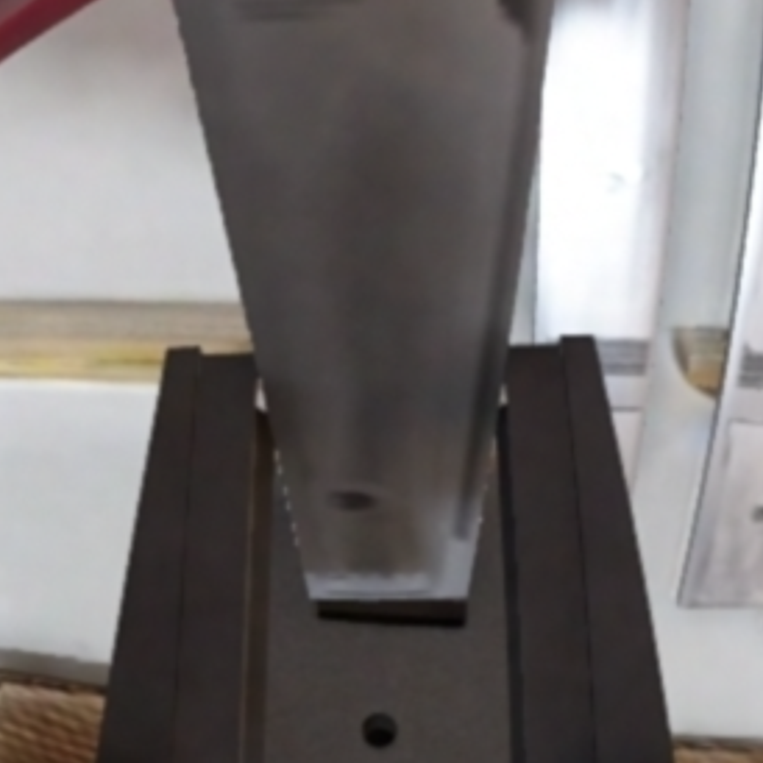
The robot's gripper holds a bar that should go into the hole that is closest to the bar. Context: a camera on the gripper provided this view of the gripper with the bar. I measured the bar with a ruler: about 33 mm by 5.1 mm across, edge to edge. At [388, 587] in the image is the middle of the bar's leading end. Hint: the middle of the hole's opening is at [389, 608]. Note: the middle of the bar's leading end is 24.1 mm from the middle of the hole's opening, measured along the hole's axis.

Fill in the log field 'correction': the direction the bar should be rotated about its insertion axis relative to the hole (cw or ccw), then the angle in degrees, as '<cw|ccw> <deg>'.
cw 4.6
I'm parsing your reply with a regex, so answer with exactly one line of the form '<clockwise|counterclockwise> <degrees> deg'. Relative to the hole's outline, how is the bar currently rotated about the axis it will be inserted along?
counterclockwise 4.6 deg
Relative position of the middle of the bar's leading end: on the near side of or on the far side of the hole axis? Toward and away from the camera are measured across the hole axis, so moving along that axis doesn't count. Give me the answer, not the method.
Near side
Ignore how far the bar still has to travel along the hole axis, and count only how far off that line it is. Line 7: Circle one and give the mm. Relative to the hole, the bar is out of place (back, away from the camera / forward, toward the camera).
Forward, toward the camera, 3.5 mm
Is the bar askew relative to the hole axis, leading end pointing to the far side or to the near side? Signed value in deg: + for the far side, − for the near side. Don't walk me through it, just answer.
-0.3
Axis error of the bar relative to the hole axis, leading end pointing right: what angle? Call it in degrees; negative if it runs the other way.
-0.1
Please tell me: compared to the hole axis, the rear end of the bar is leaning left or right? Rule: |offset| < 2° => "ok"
ok
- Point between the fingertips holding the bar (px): [382, 389]
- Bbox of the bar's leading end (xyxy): [308, 574, 467, 599]
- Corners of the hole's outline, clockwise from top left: [313, 587], [467, 596], [466, 630], [309, 620]
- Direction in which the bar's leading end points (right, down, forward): [0.09, 0.42, 0.90]
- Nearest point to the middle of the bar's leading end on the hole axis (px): [387, 571]
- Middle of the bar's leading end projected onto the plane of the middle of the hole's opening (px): [389, 623]
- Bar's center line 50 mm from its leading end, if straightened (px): [384, 482]
